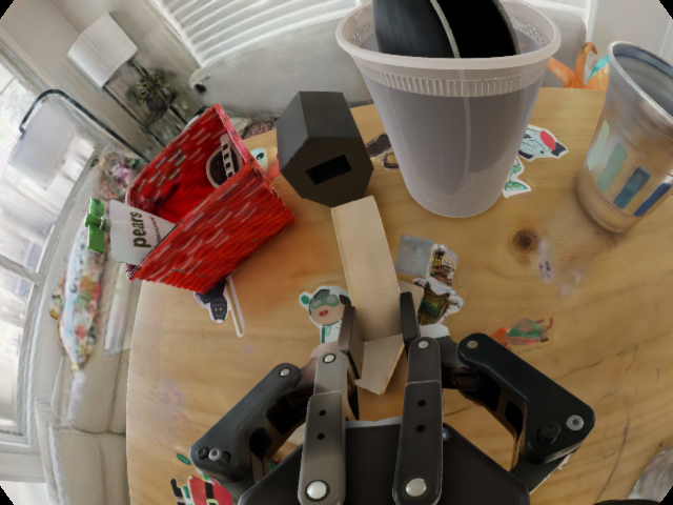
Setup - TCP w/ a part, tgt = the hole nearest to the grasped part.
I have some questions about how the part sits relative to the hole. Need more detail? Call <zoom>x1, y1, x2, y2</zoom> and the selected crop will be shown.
<zoom>260, 110, 530, 380</zoom>
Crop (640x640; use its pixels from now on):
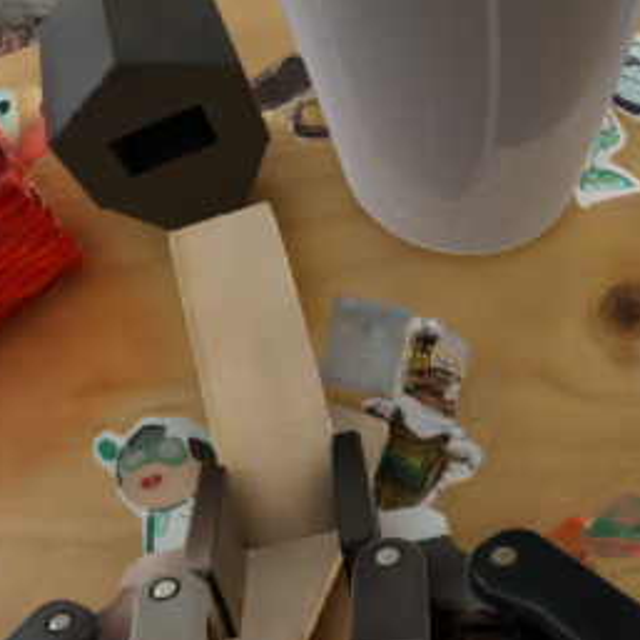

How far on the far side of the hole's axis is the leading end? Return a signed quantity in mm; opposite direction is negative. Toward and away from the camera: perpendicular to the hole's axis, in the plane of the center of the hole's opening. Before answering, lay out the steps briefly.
Leading end at [223, 227], hole at [164, 142]
Gap along the axis ≈ 31.6 mm
Pushed straight in, it lands at [197, 138]
Its miss has a component of 4.6 px away from the camera
Scale that way ≈ 2.52 px/mm
Offset = 4.6 / 2.52 = 1.8 mm
Final answer: 1.8

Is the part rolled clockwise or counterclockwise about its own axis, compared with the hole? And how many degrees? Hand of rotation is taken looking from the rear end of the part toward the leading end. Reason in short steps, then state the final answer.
Across its leading end, its midline runs from [175, 242] to [272, 212]
Matched to the hole, that would run from [175, 243] to [272, 211]
So it's rolled about 2° clockwise
Final answer: 2 deg clockwise

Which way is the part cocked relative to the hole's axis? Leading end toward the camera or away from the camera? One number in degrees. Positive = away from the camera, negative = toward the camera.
-12

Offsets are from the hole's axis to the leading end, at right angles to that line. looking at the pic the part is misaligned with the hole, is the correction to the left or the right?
to the left
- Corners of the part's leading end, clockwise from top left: [166, 232], [267, 200], [276, 223], [183, 252]
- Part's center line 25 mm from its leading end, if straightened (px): [247, 313]
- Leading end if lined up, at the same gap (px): [186, 232]
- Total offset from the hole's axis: 9.2 mm
